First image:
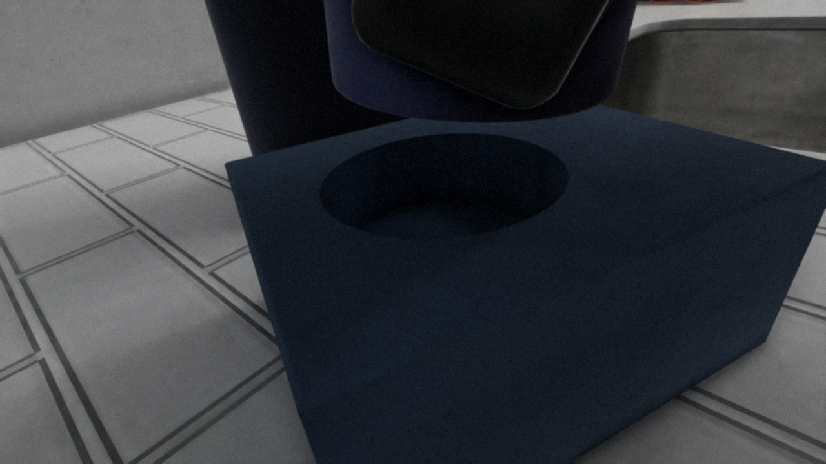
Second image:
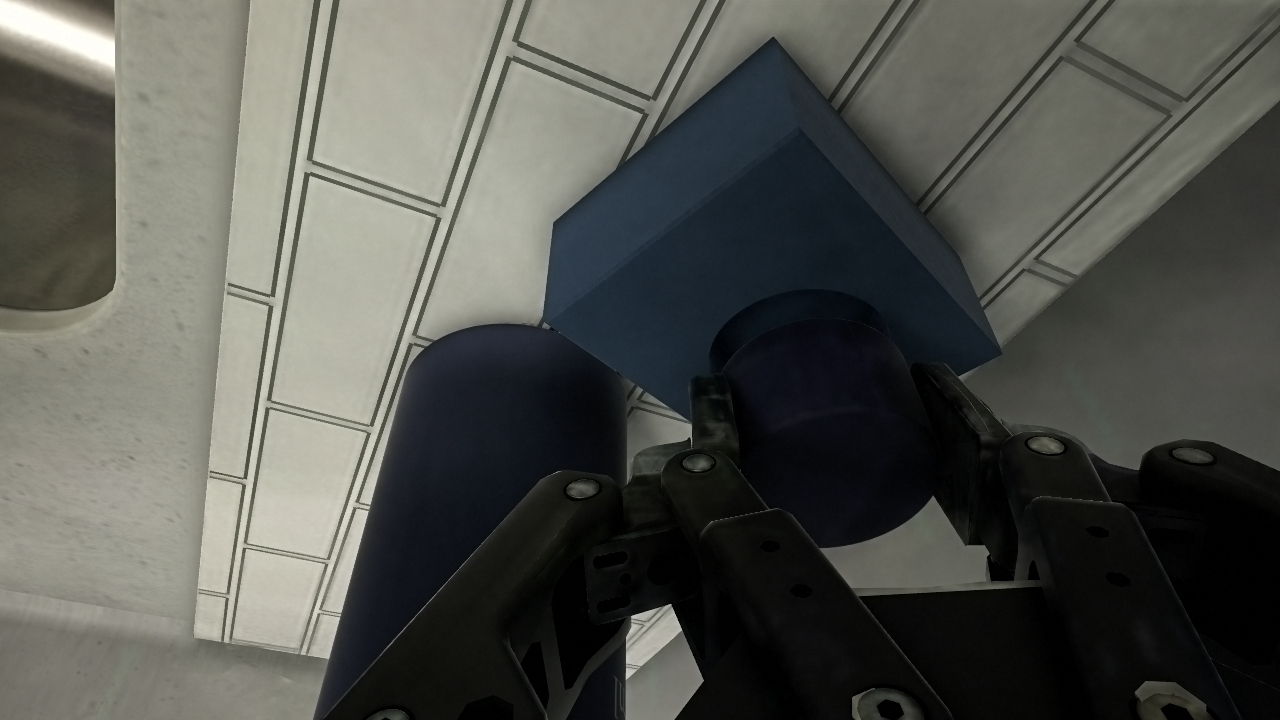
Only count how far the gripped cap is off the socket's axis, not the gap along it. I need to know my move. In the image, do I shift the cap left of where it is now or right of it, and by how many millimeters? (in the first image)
Left of it, 6 mm
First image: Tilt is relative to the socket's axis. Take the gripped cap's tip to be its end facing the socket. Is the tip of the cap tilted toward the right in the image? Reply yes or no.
no
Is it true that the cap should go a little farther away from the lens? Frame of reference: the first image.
Yes
